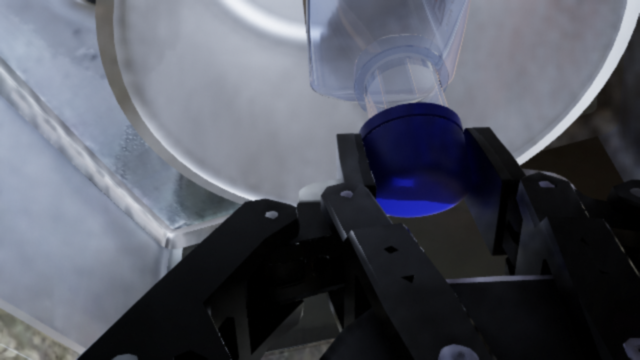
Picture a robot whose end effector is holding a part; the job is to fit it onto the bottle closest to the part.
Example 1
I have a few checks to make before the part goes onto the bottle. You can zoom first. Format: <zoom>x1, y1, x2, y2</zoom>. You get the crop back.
<zoom>330, 60, 540, 270</zoom>
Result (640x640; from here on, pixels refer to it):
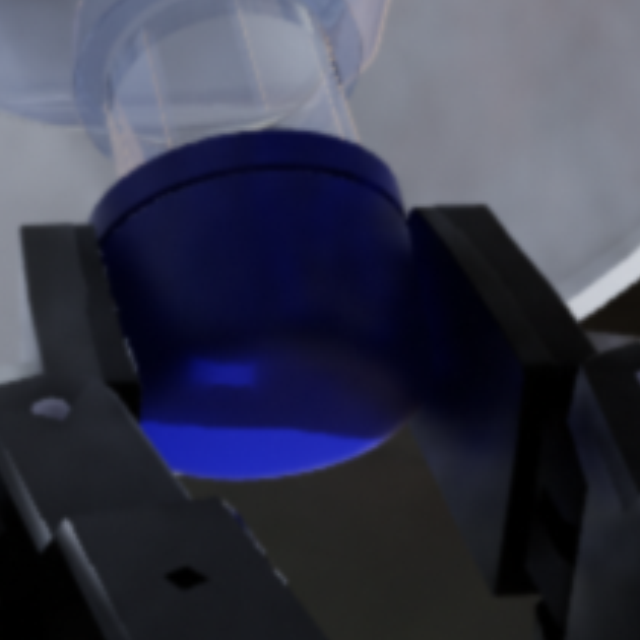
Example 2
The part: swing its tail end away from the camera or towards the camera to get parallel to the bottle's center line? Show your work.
If it were straight, the part would be seen about 47° from end-on
It's seen about 57° from end-on
Its tail end leans 57 - 47 = 10° away from the camera, so its leading end points towards the camera
=> Towards
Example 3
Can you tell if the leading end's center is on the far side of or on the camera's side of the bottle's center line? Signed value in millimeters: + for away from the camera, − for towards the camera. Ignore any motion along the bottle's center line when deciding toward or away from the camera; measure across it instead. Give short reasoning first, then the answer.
Leading end at (241, 226), bottle at (251, 205)
Gap along the axis ≈ 5.3 mm
Pushed straight on, it lands at (232, 190)
Its miss has a component of 20.4 px towards the camera
Scale that way ≈ 6.73 px/mm
Offset = 20.4 / 6.73 = 3.0 mm
=> -3.0
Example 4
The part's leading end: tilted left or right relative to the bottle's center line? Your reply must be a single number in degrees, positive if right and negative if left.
4
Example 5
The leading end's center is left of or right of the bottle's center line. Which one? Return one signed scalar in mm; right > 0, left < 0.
-1.5
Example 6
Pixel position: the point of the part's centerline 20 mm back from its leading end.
(270, 400)
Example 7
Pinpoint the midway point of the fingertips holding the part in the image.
(246, 295)
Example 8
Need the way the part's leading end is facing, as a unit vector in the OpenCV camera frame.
[-0.06, -0.86, 0.50]
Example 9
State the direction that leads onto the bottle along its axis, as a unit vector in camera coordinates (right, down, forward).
[-0.08, -0.76, 0.64]
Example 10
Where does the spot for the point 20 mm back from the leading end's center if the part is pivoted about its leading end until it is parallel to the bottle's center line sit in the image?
(281, 379)
